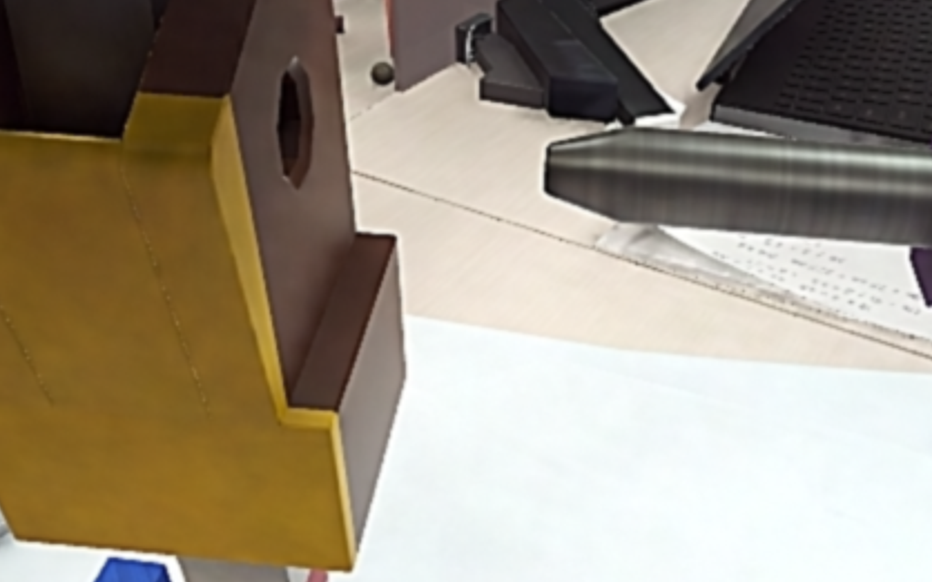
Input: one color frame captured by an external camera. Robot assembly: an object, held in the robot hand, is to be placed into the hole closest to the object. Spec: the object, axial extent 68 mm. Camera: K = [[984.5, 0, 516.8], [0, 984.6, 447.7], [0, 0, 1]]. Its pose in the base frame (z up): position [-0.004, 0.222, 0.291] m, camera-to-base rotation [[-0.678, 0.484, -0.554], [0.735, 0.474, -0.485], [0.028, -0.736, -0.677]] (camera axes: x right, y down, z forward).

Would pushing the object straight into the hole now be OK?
No. Shift the object 2 mm toward the top of the picture and 1 mm away from the viewer. Then slide it straight in.
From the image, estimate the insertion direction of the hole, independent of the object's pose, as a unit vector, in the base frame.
[0.60, -0.80, 0.00]
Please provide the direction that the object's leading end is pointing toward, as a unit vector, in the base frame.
[0.62, -0.78, 0.02]
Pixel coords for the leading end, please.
[544, 168]
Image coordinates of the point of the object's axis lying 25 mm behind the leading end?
[881, 195]
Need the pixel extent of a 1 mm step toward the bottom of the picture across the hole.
13.9
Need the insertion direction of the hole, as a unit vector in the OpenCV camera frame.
[-0.99, -0.09, 0.05]
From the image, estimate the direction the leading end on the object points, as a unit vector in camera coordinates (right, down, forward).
[-1.00, -0.09, 0.02]
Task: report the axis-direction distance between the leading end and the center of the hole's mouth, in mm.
19 mm
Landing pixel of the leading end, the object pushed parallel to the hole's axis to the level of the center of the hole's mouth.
[292, 149]
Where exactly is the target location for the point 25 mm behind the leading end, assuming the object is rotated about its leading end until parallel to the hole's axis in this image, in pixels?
[884, 194]
